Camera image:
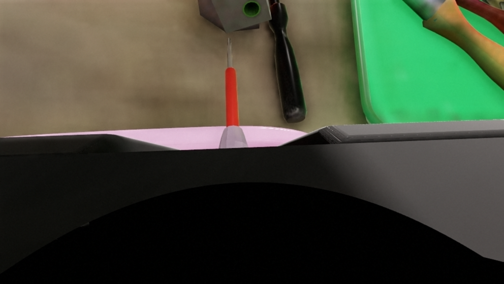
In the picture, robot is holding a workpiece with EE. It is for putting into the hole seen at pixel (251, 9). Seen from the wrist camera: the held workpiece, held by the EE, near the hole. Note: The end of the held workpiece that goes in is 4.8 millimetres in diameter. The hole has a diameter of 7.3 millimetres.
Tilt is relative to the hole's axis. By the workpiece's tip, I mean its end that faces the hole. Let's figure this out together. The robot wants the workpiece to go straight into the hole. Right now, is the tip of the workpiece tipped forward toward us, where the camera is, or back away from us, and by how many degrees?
Back away from us, 2 degrees.

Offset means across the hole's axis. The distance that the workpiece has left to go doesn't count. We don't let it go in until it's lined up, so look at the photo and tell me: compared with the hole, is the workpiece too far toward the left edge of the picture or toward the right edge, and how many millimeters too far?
Toward the left edge, 11.9 mm

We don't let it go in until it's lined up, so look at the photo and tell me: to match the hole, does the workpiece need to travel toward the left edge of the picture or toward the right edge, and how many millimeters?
Toward the right edge, 11.9 mm

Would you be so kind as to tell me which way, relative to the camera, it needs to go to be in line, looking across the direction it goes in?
Toward the camera
